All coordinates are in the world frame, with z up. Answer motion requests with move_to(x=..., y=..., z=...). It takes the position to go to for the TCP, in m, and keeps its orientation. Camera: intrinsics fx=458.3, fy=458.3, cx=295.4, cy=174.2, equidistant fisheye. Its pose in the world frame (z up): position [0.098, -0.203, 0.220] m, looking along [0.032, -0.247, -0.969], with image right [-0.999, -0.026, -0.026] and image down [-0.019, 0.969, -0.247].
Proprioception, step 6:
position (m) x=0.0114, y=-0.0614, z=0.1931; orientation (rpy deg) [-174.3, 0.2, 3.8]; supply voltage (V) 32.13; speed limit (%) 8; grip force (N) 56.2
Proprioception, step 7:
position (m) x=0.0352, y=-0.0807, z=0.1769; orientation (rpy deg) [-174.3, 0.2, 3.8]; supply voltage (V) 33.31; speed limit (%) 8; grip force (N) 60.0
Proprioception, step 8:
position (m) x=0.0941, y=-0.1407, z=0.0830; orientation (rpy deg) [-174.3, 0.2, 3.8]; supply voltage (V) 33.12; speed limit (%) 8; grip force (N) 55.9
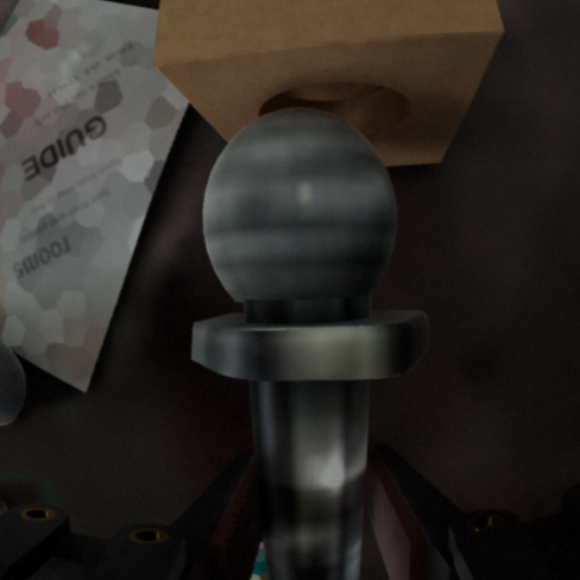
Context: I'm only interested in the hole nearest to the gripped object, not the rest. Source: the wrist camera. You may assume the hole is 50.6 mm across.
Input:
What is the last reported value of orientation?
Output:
[-174.3, 0.2, 3.8]
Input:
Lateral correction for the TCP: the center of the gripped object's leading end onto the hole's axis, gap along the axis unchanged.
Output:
move_to(x=0.0817, y=-0.1414, z=0.0681)
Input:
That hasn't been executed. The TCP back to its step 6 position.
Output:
move_to(x=0.0114, y=-0.0614, z=0.1931)
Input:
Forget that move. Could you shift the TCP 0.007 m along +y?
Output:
move_to(x=0.0941, y=-0.1337, z=0.0830)
